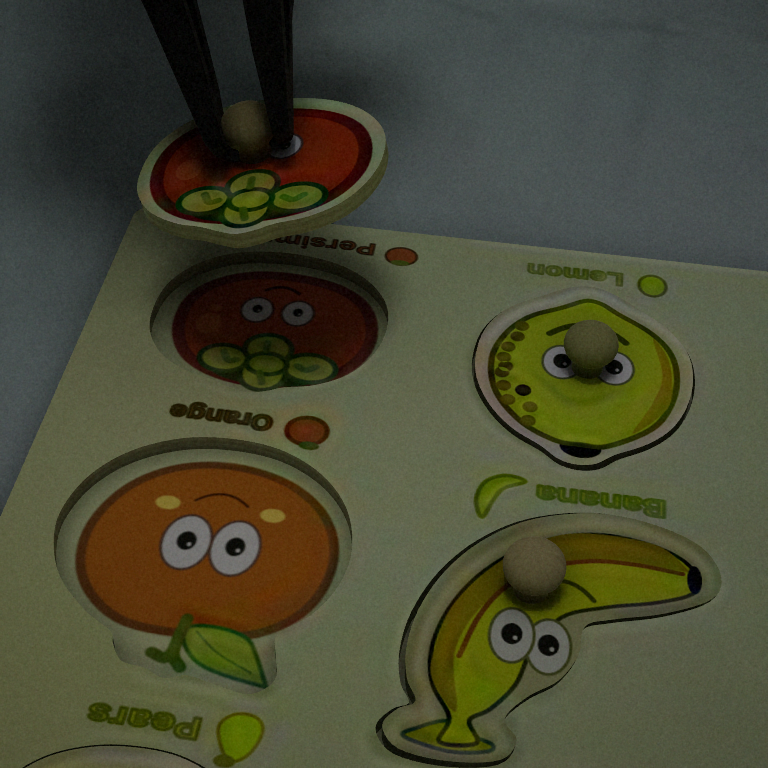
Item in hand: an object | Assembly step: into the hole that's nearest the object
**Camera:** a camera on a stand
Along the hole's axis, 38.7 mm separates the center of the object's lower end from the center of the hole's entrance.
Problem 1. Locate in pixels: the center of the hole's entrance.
x=269, y=316
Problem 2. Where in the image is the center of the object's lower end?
x=264, y=175
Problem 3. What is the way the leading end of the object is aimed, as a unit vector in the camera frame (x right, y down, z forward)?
[0.16, 0.70, 0.69]
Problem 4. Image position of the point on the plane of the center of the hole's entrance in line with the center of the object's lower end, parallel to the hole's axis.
x=270, y=310
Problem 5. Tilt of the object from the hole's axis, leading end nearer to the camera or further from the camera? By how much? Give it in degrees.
1° nearer
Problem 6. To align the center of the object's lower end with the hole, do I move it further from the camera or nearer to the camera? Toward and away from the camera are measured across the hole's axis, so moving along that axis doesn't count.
nearer
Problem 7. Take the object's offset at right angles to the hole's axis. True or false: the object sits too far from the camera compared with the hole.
True
